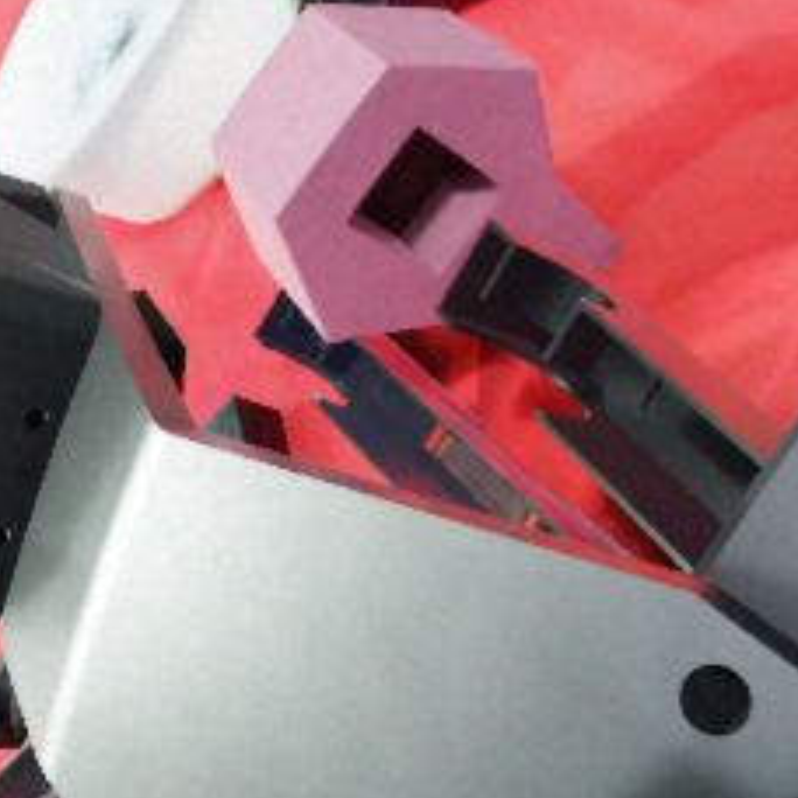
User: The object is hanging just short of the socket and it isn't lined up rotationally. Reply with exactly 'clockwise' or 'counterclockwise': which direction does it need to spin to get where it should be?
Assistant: clockwise

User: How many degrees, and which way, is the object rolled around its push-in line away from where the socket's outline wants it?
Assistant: 8° counterclockwise.

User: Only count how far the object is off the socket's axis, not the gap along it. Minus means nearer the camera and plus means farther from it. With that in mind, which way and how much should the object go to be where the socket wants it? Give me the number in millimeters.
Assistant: -2.4 mm

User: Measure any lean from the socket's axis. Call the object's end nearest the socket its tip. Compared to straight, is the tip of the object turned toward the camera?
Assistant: No

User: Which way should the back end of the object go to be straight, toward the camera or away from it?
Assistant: Away from the camera, by 5°.
